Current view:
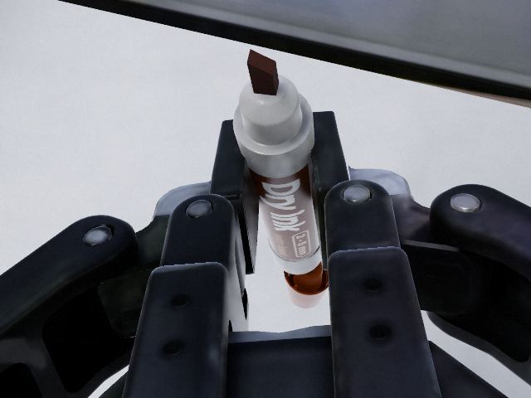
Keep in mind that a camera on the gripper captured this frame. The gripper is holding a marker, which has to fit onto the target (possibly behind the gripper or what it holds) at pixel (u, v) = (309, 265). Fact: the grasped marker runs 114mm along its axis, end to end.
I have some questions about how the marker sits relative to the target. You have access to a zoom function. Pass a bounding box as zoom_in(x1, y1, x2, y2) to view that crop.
zoom_in(250, 210, 350, 310)
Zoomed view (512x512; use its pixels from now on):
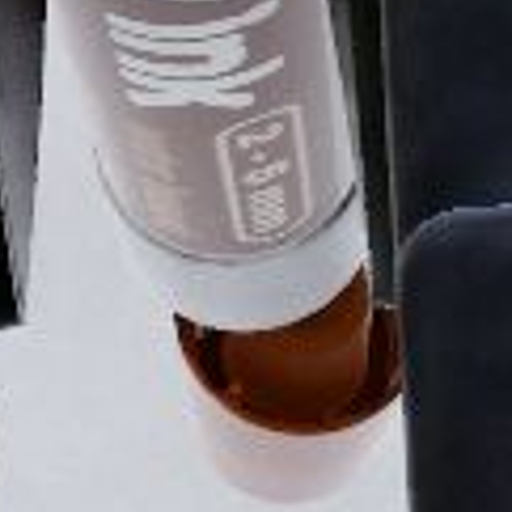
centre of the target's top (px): (305, 283)
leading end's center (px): (245, 206)
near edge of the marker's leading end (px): (231, 332)
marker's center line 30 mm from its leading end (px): (217, 56)
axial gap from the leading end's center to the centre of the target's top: 1.6 mm
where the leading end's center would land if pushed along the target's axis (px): (244, 215)
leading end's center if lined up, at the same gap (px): (307, 275)
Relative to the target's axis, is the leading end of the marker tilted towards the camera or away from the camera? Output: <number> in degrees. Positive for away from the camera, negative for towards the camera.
+5
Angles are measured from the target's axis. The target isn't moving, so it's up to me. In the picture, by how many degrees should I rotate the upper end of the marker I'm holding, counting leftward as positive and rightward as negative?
-5°
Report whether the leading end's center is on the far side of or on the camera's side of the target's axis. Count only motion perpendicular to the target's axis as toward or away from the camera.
far side
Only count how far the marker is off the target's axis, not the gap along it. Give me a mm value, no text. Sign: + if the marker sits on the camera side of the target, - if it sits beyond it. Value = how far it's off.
-4.5
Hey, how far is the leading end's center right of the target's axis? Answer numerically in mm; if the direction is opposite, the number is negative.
-4.7
